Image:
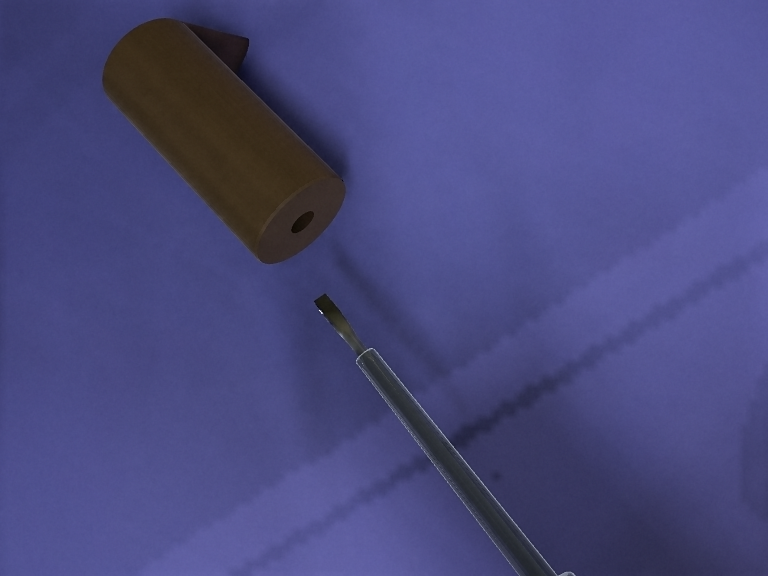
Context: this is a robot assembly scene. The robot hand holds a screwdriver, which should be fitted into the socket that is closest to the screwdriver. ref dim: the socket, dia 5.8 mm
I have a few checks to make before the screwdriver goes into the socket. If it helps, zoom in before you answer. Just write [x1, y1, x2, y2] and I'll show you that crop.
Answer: [170, 150, 450, 430]
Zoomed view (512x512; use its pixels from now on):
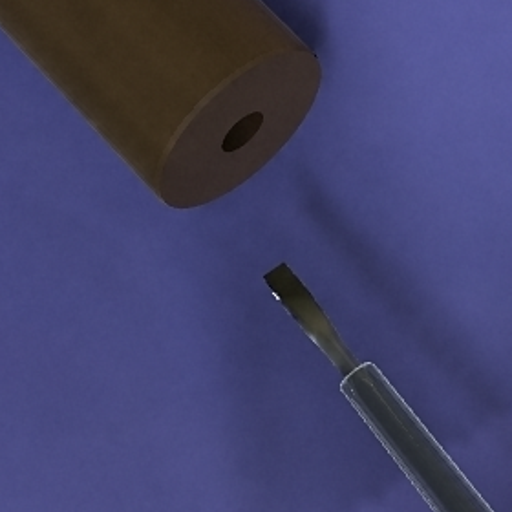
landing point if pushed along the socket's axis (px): (197, 188)
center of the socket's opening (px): (242, 132)

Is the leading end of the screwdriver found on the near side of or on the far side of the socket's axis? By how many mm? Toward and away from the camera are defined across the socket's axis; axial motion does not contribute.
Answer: far side, 3 mm

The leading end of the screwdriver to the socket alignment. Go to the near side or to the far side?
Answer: near side
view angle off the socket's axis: 66°

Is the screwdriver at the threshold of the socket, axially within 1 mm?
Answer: no
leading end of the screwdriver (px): (273, 269)
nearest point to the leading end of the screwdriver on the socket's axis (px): (321, 213)
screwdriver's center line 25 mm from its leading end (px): (419, 455)

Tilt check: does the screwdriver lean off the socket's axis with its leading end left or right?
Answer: right

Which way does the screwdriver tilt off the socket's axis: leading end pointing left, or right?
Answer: right
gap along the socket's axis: 13 mm
